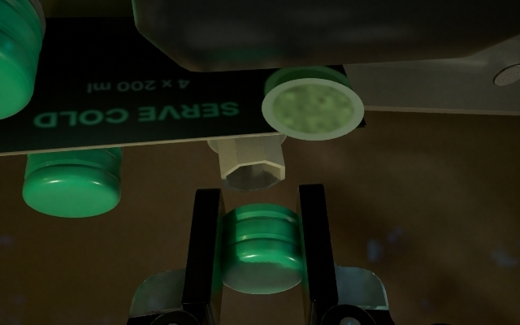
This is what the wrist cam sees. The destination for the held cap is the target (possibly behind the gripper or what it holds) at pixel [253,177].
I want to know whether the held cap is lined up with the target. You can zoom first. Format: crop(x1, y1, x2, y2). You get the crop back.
crop(150, 135, 340, 325)
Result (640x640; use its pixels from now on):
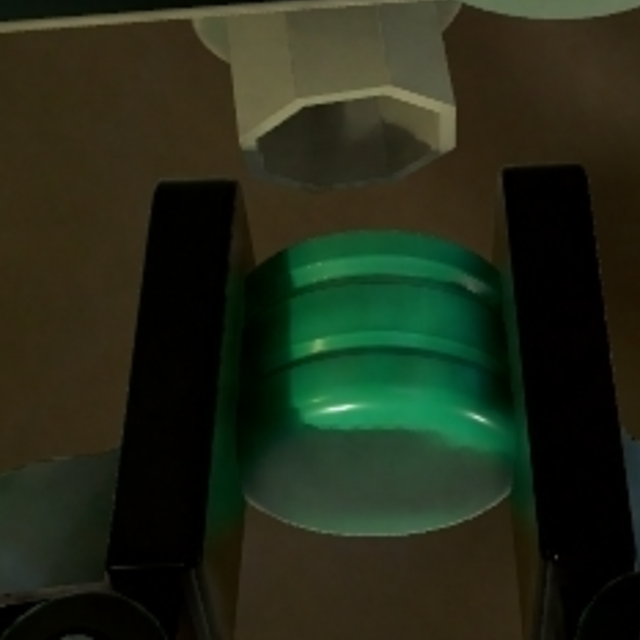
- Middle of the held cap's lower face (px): [373, 309]
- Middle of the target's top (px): [350, 143]
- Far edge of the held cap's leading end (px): [380, 379]
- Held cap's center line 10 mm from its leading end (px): [375, 407]
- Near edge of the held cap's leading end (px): [364, 227]
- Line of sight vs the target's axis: 63 degrees
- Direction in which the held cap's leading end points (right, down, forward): [-0.02, -0.75, 0.66]
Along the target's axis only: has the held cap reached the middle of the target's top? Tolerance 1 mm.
No
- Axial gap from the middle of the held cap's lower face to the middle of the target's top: 12.3 mm
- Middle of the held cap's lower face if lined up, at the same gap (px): [369, 271]
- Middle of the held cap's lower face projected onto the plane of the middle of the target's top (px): [355, 187]
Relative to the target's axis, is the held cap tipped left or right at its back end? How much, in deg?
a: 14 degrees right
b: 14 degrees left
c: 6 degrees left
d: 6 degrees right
c
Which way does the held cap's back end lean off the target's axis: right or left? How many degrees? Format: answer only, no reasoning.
6 degrees left
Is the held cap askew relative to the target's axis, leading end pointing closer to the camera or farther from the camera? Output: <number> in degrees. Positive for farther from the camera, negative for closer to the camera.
+13
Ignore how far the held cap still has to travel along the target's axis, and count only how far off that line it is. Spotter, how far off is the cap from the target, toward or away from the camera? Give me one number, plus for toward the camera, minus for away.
-9.4 mm
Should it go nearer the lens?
Yes
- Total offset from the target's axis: 9.4 mm
